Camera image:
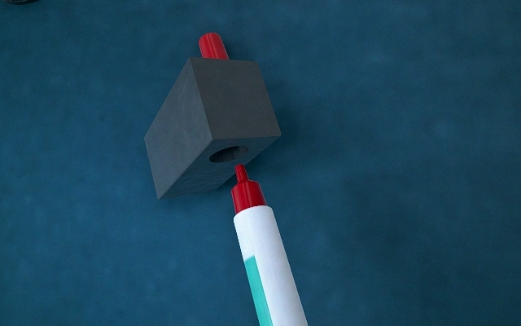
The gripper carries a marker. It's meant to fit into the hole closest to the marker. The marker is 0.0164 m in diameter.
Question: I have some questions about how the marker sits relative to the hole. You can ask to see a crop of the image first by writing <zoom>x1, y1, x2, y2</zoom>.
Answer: <zoom>90, 90, 310, 310</zoom>
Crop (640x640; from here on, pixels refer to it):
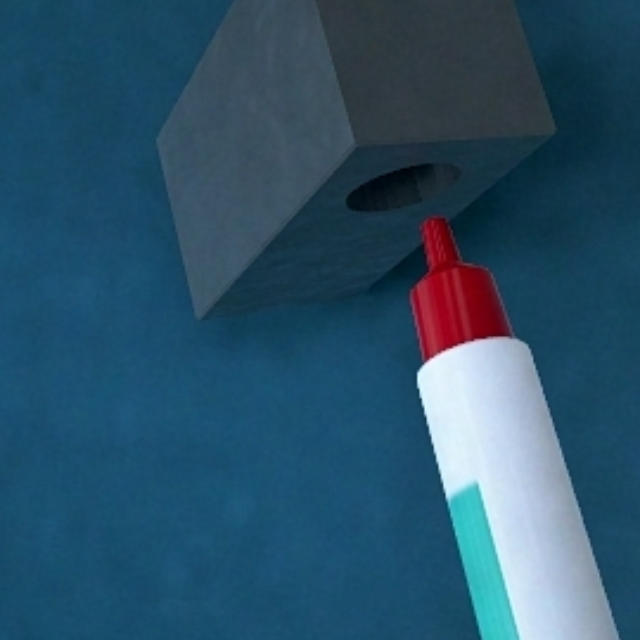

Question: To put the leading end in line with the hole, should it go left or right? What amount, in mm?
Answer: left, 2.9 mm

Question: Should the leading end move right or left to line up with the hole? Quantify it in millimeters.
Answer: left, 2.9 mm

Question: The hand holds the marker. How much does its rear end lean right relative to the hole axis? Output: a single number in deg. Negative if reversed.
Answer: -1

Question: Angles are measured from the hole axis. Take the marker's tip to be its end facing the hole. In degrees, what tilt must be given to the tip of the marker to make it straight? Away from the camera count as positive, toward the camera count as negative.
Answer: -12°

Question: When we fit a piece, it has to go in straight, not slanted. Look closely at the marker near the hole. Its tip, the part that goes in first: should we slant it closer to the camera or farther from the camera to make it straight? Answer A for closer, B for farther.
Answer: A
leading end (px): (433, 222)
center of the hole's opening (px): (404, 188)
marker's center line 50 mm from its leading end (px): (525, 551)
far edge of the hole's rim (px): (409, 205)
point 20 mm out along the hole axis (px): (440, 312)
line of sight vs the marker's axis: 62°
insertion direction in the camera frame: [-0.29, -0.92, 0.27]
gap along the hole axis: 6.5 mm
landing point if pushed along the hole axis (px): (422, 183)
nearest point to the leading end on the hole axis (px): (415, 227)
